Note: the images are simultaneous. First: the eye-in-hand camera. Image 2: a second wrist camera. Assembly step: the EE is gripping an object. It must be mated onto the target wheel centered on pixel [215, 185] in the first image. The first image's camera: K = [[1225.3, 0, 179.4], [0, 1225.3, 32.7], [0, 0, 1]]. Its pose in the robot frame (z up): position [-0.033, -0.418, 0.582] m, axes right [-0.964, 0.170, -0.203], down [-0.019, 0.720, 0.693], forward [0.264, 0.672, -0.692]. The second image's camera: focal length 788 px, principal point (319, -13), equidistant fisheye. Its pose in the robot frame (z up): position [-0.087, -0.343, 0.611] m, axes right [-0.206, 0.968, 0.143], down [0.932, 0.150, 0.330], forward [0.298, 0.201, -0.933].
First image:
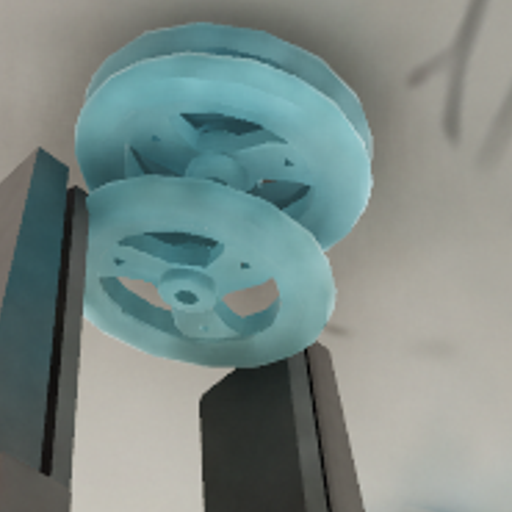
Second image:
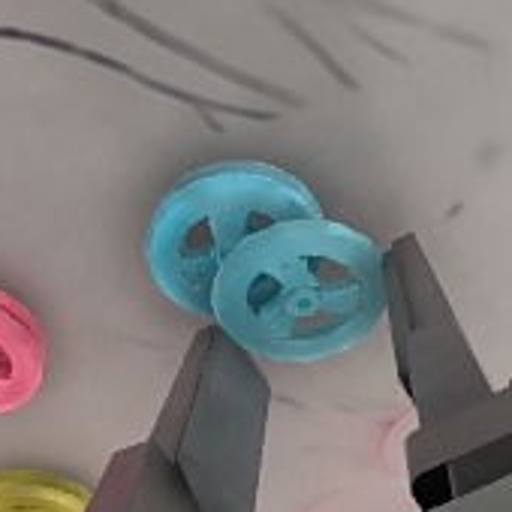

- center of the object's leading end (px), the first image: (195, 258)
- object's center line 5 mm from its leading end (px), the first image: (186, 297)
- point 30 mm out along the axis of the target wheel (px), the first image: (150, 464)
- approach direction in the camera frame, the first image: [0.20, -0.69, 0.69]
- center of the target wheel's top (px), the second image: (236, 259)
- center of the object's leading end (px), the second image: (300, 285)
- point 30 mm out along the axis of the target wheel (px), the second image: (249, 391)
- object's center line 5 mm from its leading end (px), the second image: (304, 303)
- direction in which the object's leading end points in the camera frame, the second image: [-0.14, -0.32, 0.94]
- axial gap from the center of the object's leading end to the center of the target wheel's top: 0.7 mm
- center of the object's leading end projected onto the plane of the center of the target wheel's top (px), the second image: (300, 282)
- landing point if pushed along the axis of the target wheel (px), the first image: (196, 253)
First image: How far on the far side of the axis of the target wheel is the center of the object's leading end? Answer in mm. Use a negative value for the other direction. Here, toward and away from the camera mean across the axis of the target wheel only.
12.4
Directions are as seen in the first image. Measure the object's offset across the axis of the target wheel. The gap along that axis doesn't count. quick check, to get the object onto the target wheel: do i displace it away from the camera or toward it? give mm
toward the camera, 12.4 mm
